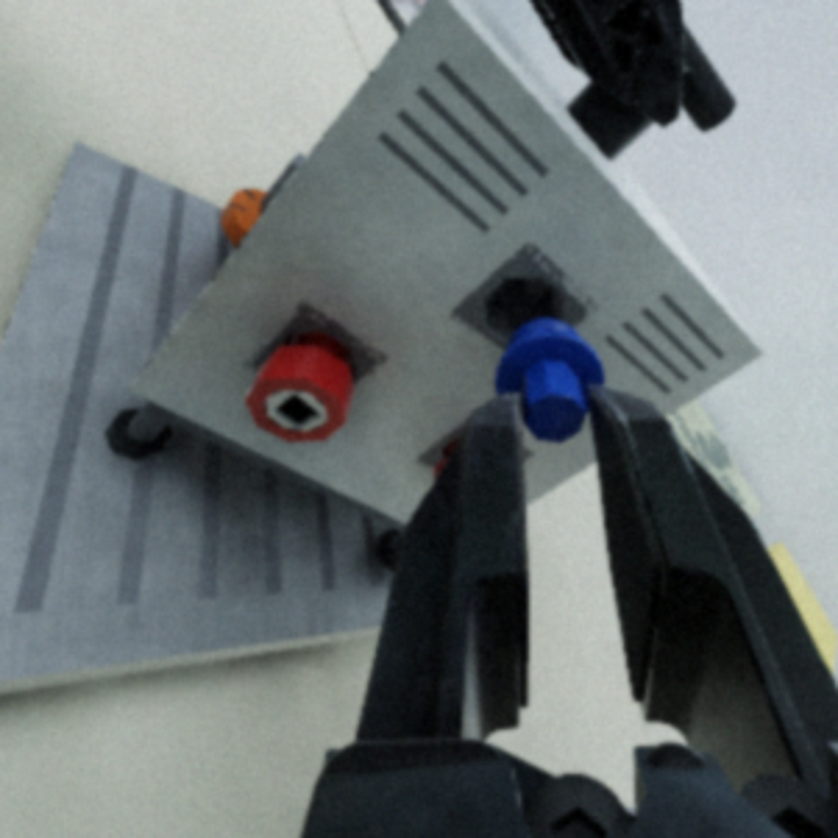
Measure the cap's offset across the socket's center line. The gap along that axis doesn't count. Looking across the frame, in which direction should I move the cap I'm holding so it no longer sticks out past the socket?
To the left.
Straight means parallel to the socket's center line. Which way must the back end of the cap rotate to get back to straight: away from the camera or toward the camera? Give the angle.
Away from the camera, 10°
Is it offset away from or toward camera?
Away
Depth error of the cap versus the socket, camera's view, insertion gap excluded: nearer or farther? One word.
farther
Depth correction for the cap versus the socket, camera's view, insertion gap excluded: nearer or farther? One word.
nearer
